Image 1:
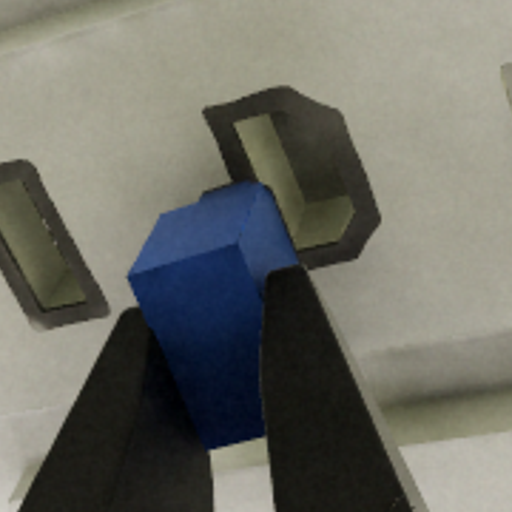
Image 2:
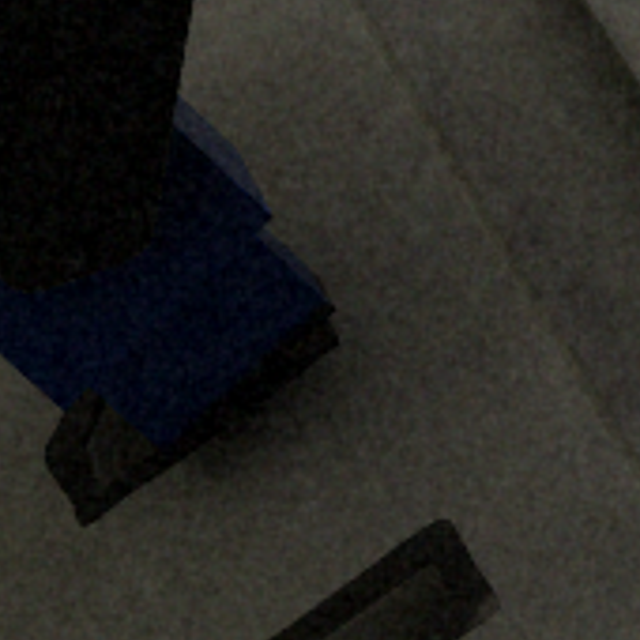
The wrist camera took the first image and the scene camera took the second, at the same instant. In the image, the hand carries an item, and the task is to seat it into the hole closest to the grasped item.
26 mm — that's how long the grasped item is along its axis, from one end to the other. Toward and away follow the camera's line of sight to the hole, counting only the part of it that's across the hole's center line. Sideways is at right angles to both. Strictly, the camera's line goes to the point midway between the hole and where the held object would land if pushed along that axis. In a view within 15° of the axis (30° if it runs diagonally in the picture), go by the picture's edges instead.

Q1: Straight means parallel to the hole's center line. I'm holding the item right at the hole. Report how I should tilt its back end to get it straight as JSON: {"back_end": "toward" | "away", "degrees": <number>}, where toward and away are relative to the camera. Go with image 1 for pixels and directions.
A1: {"back_end": "away", "degrees": 11}

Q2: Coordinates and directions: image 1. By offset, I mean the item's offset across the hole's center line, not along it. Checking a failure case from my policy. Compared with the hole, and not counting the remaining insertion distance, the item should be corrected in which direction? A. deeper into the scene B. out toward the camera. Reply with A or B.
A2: B

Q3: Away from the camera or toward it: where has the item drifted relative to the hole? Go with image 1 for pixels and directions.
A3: Away from it

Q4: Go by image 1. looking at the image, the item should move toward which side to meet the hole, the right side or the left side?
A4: the right side

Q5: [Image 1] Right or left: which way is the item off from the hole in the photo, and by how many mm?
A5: Left, 1.7 mm

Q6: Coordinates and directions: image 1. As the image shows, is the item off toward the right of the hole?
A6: No
